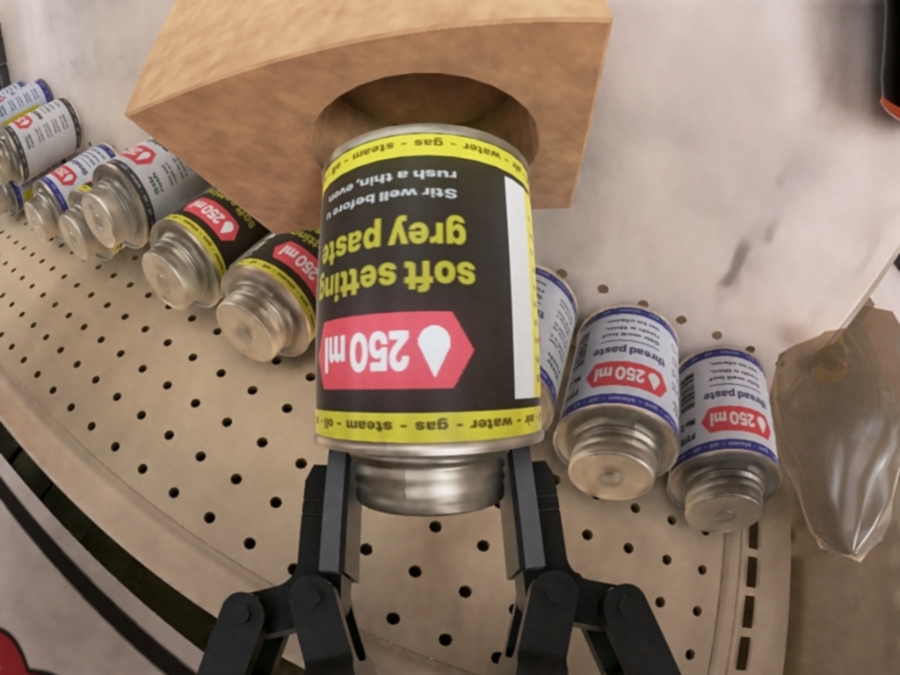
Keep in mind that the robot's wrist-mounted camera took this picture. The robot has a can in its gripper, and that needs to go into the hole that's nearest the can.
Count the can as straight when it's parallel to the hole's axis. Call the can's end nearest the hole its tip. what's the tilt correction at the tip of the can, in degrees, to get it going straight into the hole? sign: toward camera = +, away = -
-3.4°
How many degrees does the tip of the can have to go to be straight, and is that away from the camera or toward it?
3.4°, away from the camera
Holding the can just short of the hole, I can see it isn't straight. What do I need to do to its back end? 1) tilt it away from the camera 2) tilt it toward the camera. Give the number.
2
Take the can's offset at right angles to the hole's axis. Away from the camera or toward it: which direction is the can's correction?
Toward the camera.
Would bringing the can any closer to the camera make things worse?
No
